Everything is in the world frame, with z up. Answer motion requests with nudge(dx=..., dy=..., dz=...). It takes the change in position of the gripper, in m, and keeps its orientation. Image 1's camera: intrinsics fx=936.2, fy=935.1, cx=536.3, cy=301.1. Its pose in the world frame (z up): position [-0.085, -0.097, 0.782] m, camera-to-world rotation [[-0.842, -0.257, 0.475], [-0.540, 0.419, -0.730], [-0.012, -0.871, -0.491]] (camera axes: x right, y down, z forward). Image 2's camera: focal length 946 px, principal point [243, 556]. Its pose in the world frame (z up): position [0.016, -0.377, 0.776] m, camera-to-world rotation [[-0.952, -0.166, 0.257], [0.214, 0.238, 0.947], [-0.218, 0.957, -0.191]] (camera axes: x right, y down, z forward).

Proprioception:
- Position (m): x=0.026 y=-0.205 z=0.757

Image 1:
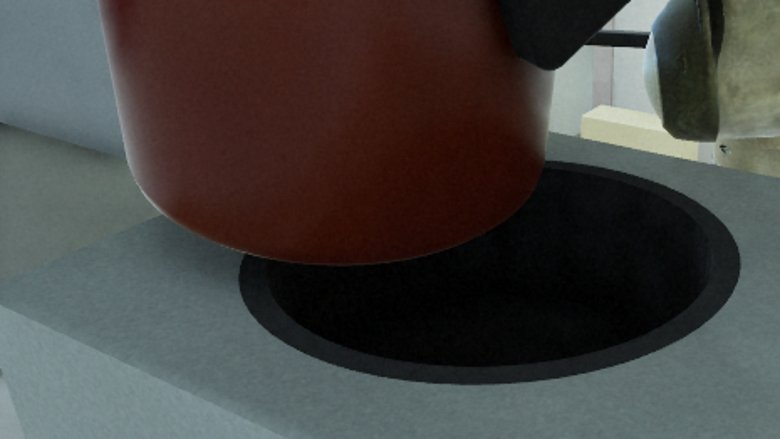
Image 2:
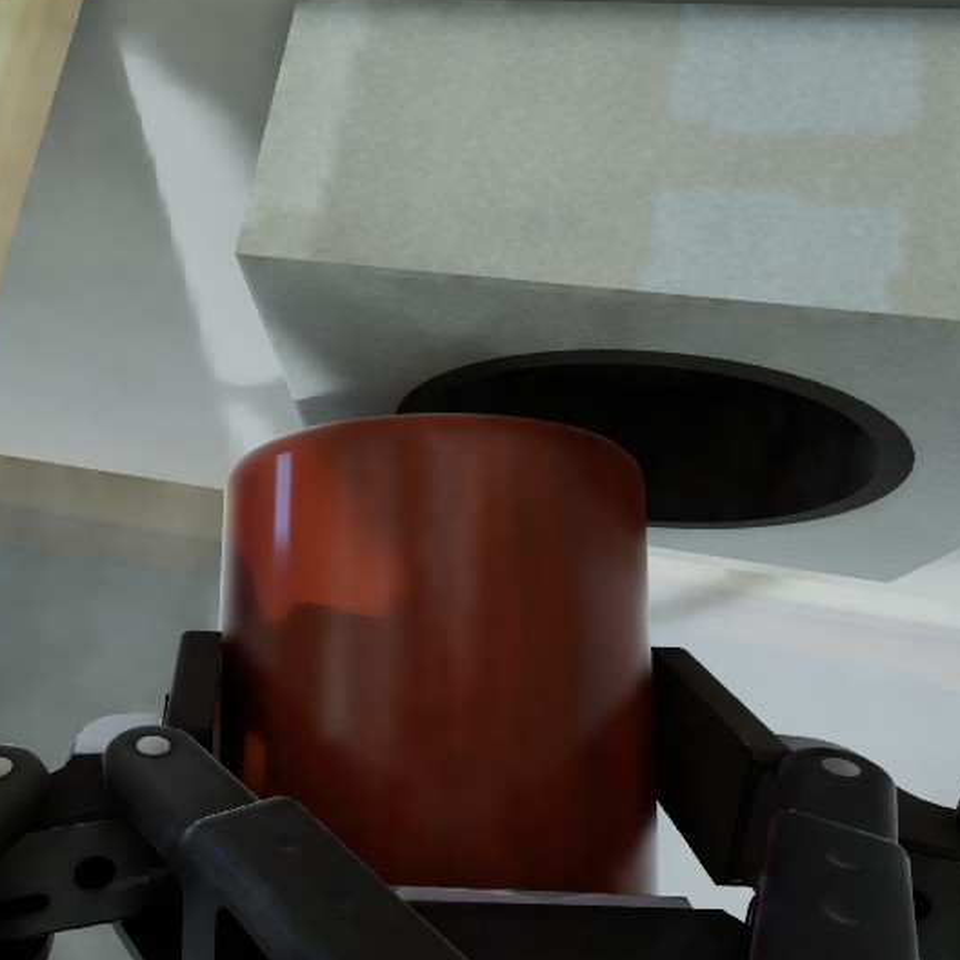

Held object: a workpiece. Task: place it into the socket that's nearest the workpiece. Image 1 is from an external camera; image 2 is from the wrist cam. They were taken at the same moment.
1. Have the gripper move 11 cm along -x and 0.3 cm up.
nudge(dx=-0.110, dy=0.000, dz=0.003)
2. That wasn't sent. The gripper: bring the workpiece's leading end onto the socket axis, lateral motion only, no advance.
nudge(dx=-0.033, dy=0.002, dz=0.000)
